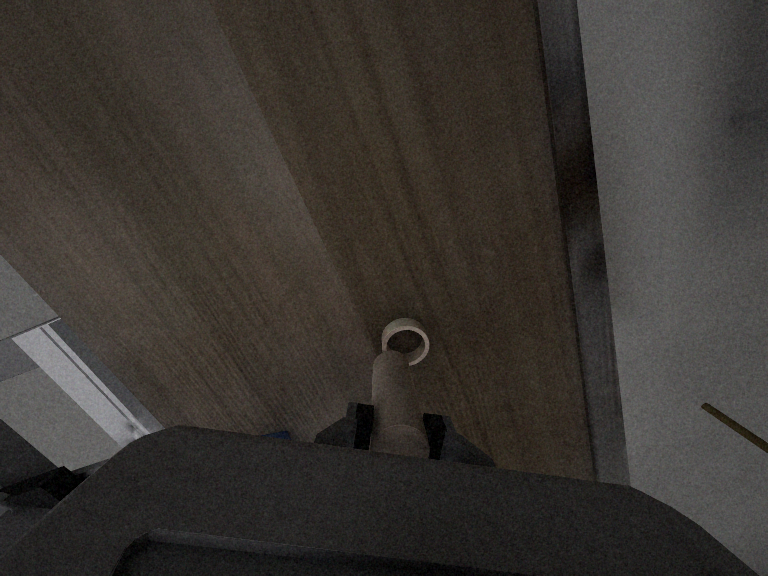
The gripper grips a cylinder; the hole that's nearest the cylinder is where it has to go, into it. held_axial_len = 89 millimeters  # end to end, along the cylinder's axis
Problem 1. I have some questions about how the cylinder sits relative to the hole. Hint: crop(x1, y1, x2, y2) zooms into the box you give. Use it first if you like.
crop(270, 286, 560, 576)
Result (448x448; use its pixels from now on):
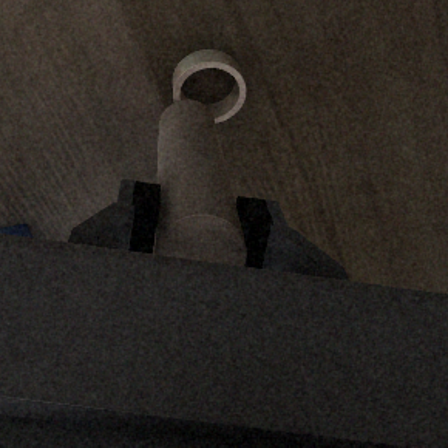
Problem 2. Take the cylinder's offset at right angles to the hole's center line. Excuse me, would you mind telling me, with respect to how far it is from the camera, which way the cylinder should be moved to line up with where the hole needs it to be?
Nearer the camera
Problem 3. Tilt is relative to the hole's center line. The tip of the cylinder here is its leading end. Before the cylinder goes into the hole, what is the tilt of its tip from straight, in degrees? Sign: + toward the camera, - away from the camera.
-11°
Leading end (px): (186, 125)
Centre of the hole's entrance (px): (209, 94)
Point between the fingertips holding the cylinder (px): (195, 204)
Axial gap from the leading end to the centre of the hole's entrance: 13 mm
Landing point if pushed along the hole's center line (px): (185, 110)
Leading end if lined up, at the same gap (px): (212, 108)
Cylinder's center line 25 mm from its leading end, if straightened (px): (190, 159)
